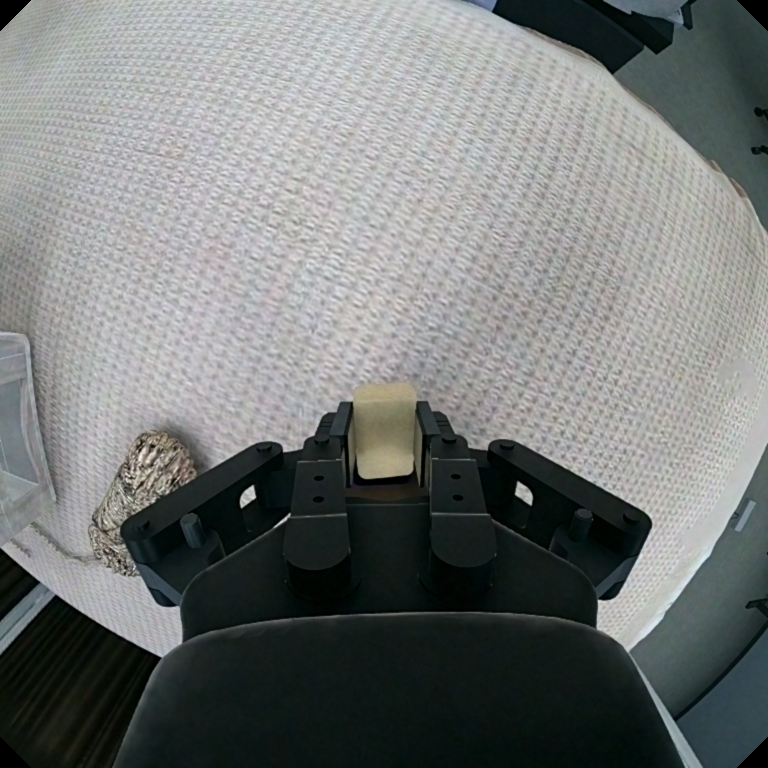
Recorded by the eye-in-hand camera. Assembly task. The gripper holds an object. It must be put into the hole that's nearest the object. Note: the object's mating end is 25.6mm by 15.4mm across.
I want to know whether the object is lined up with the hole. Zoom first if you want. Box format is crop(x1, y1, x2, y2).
crop(330, 350, 490, 510)
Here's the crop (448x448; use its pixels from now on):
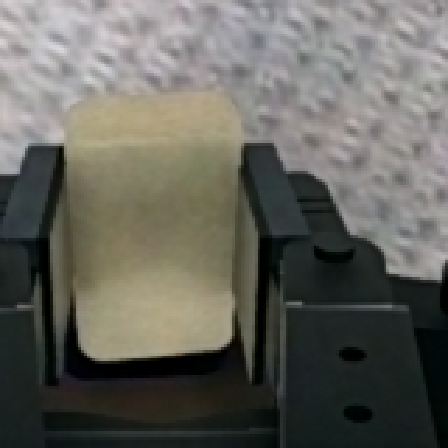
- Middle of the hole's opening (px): [143, 340]
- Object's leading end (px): [153, 329]
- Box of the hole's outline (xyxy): [60, 303, 227, 379]
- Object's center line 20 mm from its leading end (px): [153, 235]
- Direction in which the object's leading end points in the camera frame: [0.00, 0.87, 0.49]
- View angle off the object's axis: 47.6 degrees
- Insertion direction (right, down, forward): [0.01, 0.86, 0.51]
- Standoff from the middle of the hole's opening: 2.4 mm
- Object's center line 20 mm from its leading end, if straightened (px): [152, 237]
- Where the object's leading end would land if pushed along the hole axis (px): [153, 339]
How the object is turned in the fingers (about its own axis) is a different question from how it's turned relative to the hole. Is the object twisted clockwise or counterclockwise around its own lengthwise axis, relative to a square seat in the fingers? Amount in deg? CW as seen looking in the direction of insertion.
Counterclockwise, 6.7 degrees
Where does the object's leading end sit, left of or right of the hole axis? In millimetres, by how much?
Right, 1.7 mm
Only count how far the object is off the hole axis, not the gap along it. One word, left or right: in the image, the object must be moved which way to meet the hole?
left
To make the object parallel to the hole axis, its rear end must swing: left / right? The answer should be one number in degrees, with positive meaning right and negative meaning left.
-0.4
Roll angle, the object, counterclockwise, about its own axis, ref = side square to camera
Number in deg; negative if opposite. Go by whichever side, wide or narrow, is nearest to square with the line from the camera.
7.5
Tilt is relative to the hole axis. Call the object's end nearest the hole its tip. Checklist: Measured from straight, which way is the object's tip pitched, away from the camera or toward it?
The tip is pitched 1.8° toward the camera.
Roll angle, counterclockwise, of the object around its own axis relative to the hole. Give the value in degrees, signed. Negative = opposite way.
5.0
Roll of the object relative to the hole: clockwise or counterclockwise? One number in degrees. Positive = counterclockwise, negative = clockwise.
5.0
